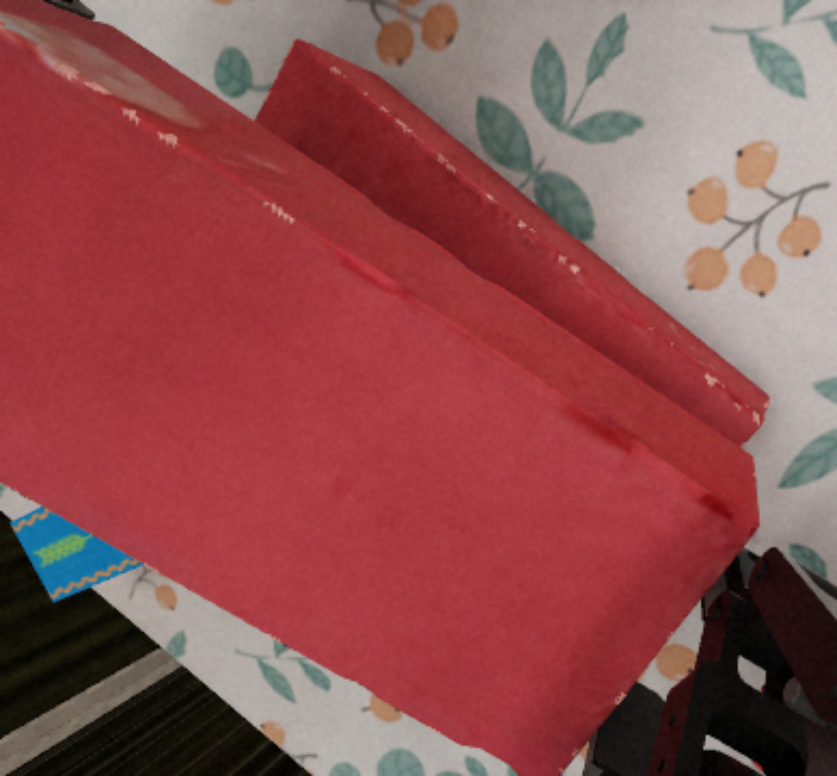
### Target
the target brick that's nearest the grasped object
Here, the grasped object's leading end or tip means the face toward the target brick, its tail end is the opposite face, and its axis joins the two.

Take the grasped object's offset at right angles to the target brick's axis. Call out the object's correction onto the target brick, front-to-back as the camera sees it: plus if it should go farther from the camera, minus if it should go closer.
-3.7 mm
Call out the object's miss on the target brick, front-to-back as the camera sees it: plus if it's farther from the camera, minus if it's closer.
+3.7 mm
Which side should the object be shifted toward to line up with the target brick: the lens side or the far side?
the lens side
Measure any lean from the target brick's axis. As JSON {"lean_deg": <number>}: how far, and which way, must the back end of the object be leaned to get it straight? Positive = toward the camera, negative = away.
{"lean_deg": -7}
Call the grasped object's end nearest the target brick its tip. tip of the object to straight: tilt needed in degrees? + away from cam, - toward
-7°
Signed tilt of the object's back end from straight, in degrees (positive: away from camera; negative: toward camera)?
-7°
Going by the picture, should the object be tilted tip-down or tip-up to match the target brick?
tip-down
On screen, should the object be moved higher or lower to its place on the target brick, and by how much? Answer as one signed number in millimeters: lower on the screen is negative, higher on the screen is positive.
+14.0 mm
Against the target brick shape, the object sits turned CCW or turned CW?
CCW
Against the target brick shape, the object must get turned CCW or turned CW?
CW
